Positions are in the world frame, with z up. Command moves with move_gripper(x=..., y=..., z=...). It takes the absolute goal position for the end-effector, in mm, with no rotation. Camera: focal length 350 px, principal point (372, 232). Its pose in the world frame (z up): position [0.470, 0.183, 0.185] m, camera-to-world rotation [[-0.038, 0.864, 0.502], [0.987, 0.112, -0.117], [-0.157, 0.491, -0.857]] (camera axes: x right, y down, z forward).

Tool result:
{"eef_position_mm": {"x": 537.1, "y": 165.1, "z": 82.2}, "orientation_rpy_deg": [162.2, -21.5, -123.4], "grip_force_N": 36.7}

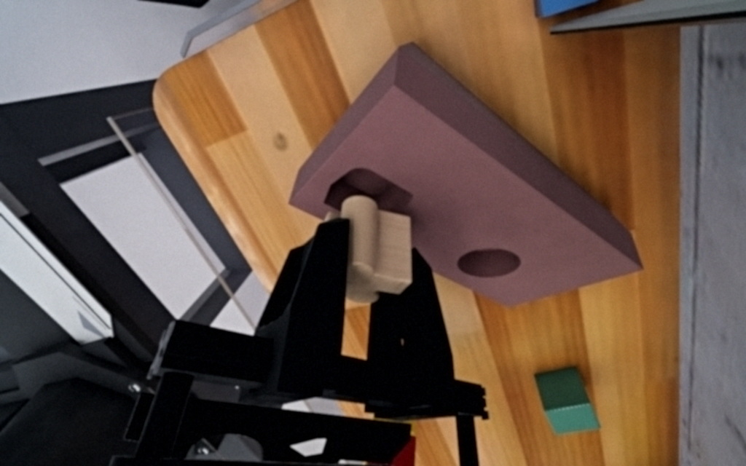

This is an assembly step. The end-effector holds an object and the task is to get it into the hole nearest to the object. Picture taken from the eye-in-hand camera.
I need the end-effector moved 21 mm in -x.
move_gripper(x=516.1, y=165.1, z=82.2)
